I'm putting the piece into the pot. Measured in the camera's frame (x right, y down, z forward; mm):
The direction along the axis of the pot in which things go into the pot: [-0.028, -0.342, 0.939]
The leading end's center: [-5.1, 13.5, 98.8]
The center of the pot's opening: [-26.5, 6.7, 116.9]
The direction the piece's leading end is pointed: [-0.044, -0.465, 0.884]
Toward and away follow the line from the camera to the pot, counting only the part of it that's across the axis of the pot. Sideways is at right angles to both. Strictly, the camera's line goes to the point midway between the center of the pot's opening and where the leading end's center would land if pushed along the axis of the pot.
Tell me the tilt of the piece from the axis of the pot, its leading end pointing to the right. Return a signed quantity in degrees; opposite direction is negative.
-3
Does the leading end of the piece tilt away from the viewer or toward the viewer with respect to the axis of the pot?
toward
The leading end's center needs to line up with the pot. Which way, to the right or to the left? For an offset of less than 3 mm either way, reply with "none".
left
